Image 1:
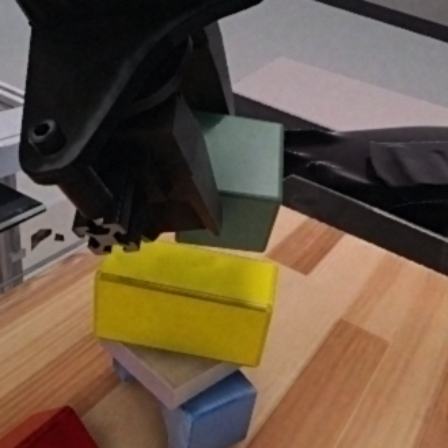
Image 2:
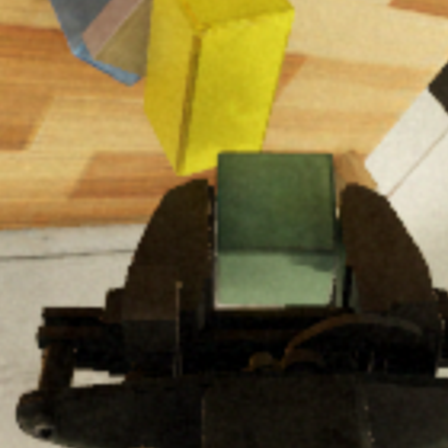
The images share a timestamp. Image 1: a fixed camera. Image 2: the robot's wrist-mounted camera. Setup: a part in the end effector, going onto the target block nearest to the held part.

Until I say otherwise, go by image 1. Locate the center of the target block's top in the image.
[192, 267]

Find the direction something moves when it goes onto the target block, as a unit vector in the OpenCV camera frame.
[-0.20, 0.80, 0.56]

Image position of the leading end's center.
[223, 211]

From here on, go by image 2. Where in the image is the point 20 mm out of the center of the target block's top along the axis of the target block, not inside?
[266, 155]

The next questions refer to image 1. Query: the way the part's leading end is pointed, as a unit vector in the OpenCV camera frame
[-0.21, 0.48, 0.85]

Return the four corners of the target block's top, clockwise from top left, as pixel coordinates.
[119, 229], [278, 262], [273, 308], [94, 273]

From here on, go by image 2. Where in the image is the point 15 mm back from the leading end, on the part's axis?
[274, 230]

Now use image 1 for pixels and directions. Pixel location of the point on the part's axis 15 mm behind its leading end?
[228, 183]

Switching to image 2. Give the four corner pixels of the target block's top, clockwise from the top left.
[198, 33], [299, 10], [263, 155], [178, 180]

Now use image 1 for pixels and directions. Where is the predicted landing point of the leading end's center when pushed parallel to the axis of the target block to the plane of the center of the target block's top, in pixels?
[214, 269]

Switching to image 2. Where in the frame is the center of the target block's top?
[234, 101]

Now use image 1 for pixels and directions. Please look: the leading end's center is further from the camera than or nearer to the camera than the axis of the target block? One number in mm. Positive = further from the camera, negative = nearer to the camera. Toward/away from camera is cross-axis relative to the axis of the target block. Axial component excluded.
0.7

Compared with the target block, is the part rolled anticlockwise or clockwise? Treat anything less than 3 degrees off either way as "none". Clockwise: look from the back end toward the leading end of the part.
Anticlockwise

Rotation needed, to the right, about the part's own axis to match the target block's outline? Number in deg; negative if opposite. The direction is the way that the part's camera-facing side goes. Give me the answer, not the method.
-8

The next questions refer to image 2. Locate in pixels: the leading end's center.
[272, 181]

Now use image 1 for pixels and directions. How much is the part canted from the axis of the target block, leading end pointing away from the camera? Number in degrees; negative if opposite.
25

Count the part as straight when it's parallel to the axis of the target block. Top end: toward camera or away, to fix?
away

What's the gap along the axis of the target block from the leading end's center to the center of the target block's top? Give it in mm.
23.6 mm

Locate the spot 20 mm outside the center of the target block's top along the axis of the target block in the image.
[199, 218]

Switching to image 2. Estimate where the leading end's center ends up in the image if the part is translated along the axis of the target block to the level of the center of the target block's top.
[235, 117]

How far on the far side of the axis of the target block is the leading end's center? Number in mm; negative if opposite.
7.2

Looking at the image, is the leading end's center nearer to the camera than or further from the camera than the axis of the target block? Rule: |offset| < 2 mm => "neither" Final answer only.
Further

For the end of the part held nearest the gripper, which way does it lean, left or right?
left

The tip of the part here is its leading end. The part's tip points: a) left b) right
b
